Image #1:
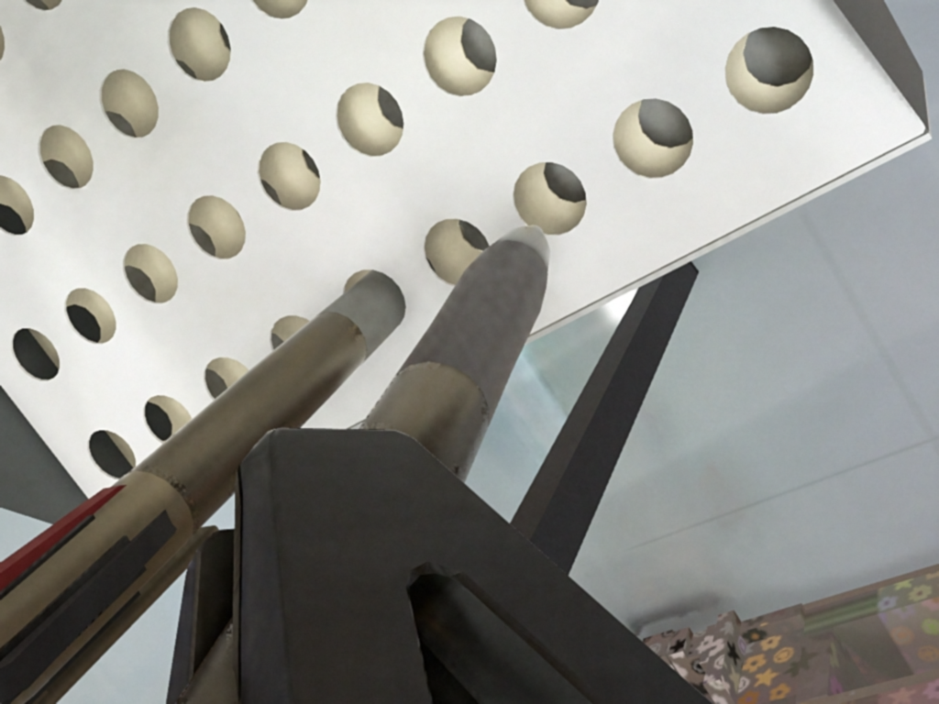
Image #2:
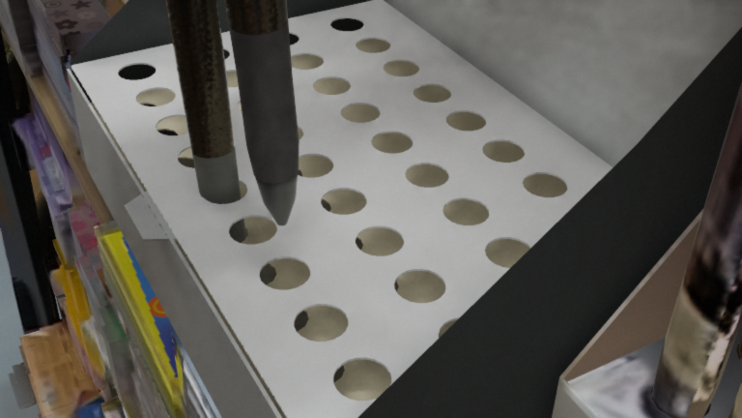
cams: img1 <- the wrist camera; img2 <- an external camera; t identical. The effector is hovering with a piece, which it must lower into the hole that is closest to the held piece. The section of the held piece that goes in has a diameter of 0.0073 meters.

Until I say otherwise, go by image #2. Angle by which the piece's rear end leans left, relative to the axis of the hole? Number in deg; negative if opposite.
+3
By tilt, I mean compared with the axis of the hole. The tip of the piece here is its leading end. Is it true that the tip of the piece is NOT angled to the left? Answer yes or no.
yes
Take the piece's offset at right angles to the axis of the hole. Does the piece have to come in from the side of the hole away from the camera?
No
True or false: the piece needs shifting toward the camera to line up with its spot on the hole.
False
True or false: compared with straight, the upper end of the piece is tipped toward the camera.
True
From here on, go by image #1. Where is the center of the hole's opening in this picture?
(549, 199)
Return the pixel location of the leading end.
(534, 233)
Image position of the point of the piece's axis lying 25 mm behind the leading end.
(493, 306)
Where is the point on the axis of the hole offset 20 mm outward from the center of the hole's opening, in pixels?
(510, 241)
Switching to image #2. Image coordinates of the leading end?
(282, 222)
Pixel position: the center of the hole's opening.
(284, 273)
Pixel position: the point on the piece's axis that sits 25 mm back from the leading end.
(271, 130)
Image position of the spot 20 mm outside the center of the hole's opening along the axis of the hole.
(281, 203)
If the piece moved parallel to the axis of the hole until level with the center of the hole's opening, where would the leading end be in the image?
(285, 280)
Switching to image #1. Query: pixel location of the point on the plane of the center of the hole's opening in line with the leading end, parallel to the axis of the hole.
(565, 197)
